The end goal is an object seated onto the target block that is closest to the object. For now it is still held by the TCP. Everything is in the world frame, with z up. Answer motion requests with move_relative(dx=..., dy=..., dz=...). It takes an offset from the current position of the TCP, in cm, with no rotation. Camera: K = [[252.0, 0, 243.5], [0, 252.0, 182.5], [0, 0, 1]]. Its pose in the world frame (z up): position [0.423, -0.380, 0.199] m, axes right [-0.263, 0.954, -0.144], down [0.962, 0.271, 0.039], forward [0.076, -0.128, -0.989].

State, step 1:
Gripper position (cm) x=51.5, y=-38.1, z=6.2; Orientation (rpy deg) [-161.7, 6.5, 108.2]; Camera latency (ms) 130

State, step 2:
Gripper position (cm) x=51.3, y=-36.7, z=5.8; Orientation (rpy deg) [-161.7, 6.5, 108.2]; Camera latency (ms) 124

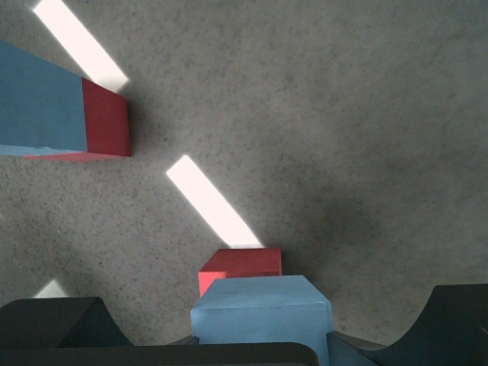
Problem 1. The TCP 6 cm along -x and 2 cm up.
move_relative(dx=-6.0, dy=0.0, dz=2.0)
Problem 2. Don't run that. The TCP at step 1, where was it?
x=51.5, y=-38.1, z=6.2
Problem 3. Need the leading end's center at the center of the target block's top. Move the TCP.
move_relative(dx=0.5, dy=-1.5, dz=-1.3)
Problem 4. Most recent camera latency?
124 ms
